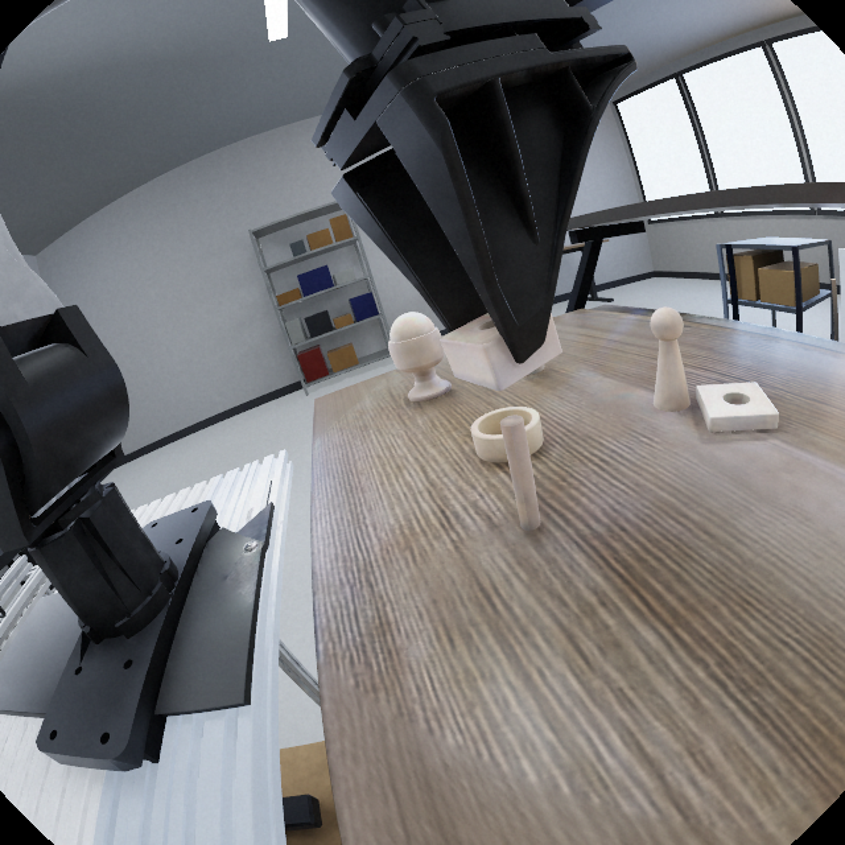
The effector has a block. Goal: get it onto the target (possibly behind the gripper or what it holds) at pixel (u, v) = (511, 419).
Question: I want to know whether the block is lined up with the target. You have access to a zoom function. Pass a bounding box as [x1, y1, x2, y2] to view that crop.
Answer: [440, 280, 620, 460]
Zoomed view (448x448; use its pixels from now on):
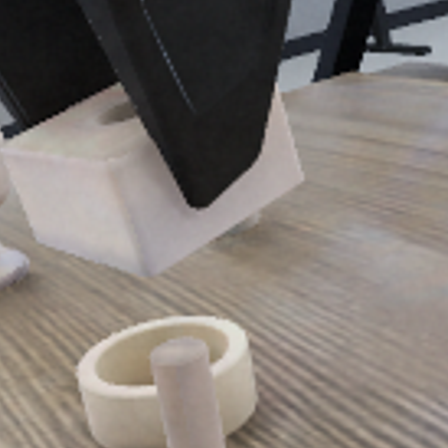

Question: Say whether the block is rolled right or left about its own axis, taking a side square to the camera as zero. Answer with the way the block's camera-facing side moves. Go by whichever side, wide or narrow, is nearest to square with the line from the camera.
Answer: Right

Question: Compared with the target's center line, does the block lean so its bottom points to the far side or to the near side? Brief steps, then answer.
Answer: If it were straight, the block would be seen about 74° from end-on
It's seen about 69° from end-on
Its upper end leans 74 - 69 = 5° to the near side, so its bottom points to the far side
Answer: Far side

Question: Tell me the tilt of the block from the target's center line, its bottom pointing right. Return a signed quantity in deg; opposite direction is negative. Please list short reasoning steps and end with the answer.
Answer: Bottom at (164, 212)
10 mm back along its center line: (142, 146)
If it were straight, that would be at (149, 143)
The difference has a component of 7.1 px left
At about 7.27 px/mm, that's 7.1 / 7.27 = 1.0 mm
Its upper end leans asin(1.0 / 10) = 6° that way, so its bottom points right
Answer: 6
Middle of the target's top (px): (177, 349)
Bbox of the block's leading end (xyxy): [31, 160, 308, 280]
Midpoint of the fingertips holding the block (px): (149, 167)
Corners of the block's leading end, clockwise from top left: (31, 243), (175, 160), (308, 179), (150, 280)
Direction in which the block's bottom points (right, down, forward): [0.38, 0.83, 0.41]
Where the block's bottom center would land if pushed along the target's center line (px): (193, 343)
